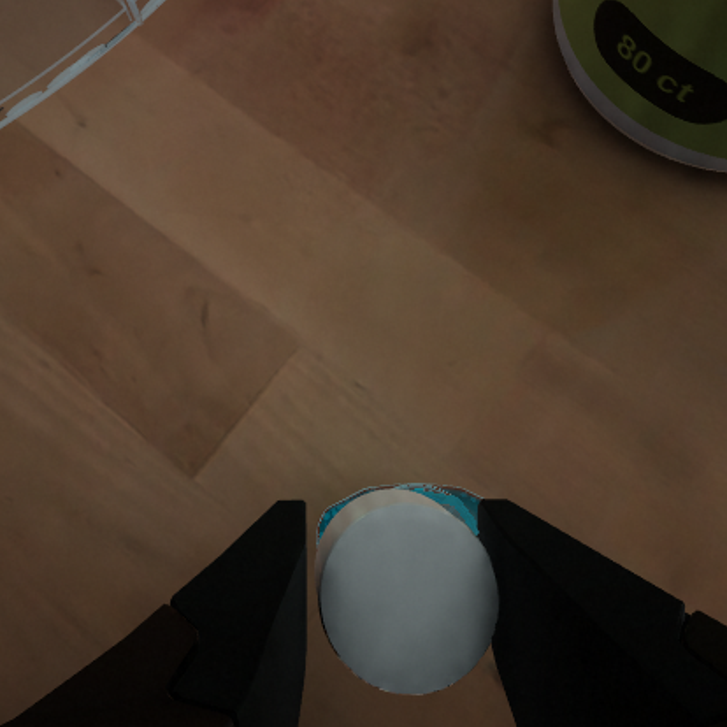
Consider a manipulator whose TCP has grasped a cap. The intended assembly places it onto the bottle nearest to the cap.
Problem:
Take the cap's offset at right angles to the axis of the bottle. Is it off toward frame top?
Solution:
No

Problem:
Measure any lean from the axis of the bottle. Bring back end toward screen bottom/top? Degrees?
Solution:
Toward screen top, 5°

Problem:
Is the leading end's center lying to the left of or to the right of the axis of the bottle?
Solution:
left

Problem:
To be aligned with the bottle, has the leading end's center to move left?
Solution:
no

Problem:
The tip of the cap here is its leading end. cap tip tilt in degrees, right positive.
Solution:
-2
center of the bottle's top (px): (428, 549)
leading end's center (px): (394, 571)
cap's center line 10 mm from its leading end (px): (401, 584)
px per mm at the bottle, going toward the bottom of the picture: 7.1
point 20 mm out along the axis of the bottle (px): (446, 559)
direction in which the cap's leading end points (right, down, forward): [0.00, 0.21, 0.98]
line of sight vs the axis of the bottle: 7 degrees
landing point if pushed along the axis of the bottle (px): (392, 569)
